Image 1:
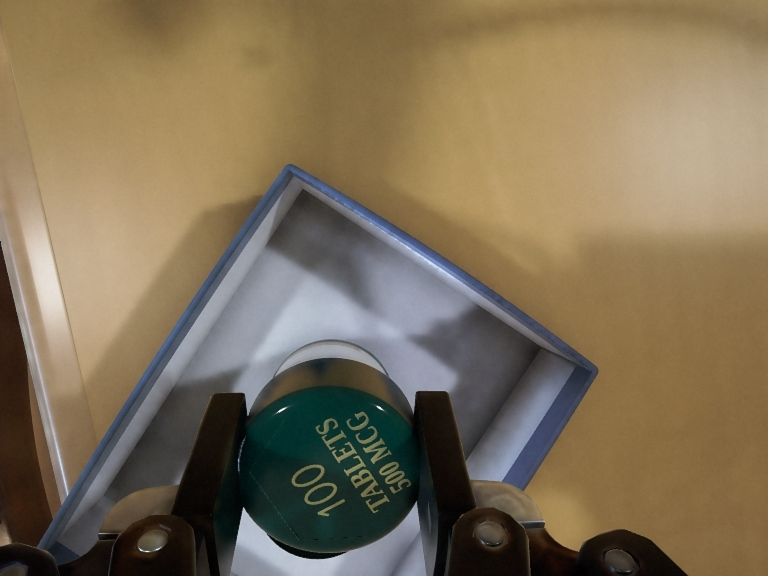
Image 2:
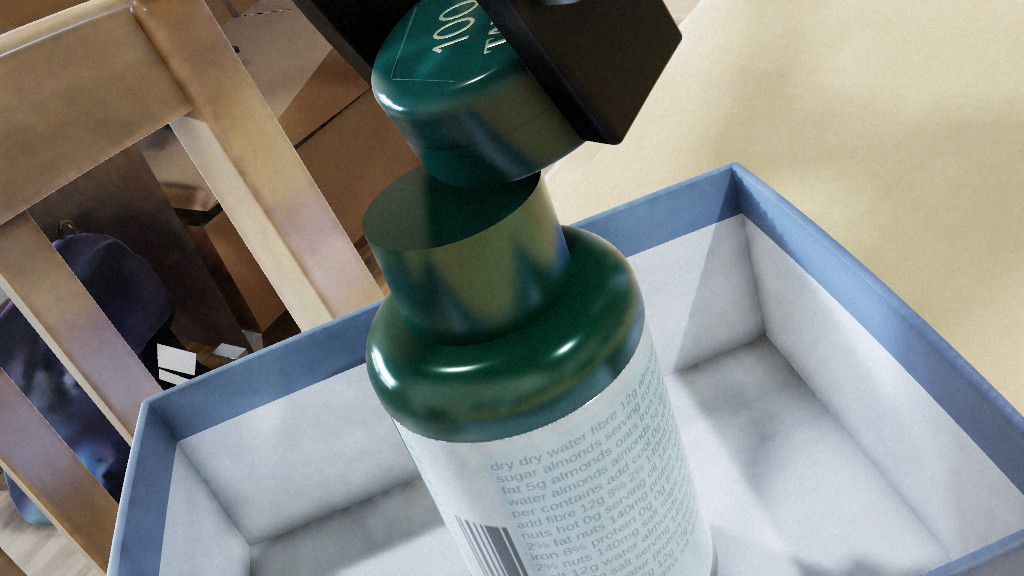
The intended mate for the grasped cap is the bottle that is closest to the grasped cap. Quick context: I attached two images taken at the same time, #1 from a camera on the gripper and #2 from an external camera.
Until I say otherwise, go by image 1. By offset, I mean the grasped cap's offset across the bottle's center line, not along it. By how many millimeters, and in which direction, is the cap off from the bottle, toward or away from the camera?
19 mm toward the camera
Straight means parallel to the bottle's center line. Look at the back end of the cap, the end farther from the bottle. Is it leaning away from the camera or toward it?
Away
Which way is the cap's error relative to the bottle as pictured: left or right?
Right
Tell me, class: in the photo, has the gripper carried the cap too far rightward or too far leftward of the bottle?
It has carried it too far rightward.
